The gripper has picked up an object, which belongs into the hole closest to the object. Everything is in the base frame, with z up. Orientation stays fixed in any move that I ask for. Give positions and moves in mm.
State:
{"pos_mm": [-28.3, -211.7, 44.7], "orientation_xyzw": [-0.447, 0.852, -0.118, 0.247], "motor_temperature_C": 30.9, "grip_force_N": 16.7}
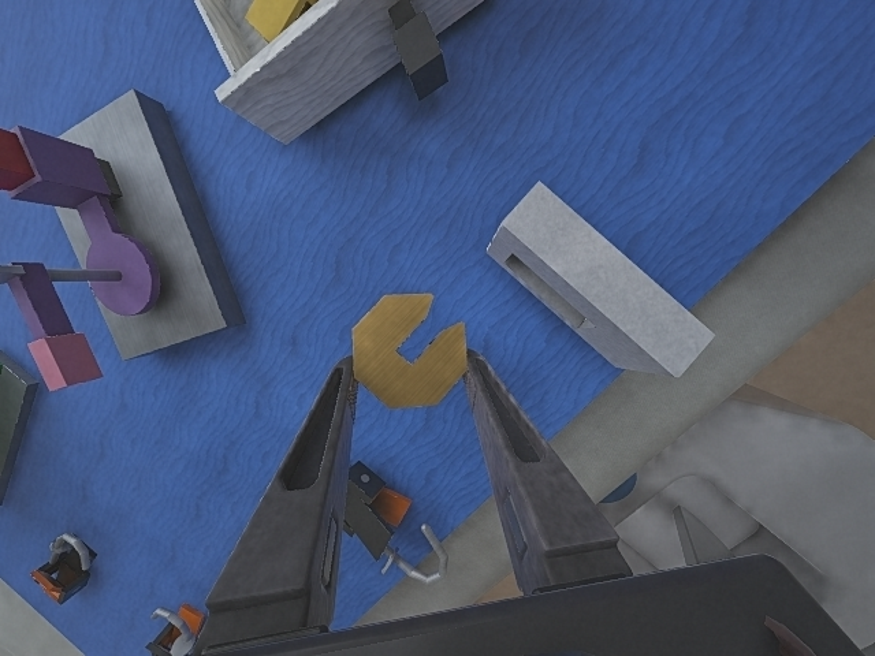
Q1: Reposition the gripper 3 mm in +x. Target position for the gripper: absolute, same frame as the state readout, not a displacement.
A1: [-25.3, -211.7, 44.7]
